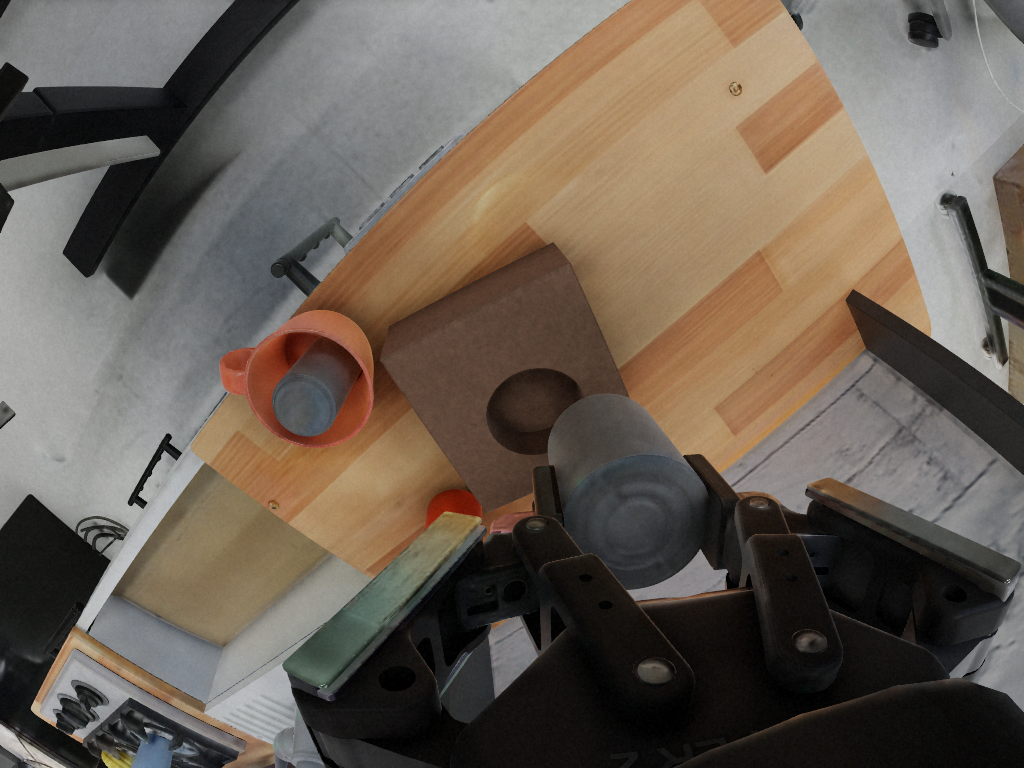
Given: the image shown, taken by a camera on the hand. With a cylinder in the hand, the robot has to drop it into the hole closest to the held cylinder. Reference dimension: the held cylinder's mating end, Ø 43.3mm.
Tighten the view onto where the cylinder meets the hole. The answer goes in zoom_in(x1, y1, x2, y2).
zoom_in(430, 340, 780, 690)
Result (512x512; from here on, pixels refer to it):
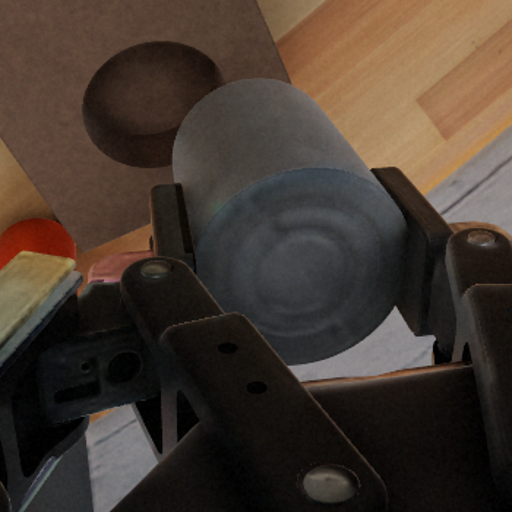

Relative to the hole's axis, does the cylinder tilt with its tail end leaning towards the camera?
Yes

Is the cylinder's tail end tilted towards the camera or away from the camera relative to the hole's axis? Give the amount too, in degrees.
Towards, 15 deg

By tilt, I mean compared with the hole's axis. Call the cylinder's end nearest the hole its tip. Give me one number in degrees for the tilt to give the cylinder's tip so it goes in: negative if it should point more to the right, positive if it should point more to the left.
+2°

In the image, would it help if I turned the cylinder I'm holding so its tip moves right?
No

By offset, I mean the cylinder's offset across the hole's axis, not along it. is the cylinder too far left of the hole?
no
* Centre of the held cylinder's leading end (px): [254, 157]
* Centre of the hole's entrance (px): [156, 107]
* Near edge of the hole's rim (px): [131, 46]
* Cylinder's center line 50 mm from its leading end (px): [291, 246]
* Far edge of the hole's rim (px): [178, 163]
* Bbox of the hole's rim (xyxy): [82, 41, 227, 168]
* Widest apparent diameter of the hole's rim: 147 px
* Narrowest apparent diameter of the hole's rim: 124 px
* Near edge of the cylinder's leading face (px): [229, 82]
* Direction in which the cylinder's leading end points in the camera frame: [0.01, -0.25, 0.97]
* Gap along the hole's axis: 38 mm
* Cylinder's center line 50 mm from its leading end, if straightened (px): [311, 290]
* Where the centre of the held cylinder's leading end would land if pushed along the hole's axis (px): [222, 85]
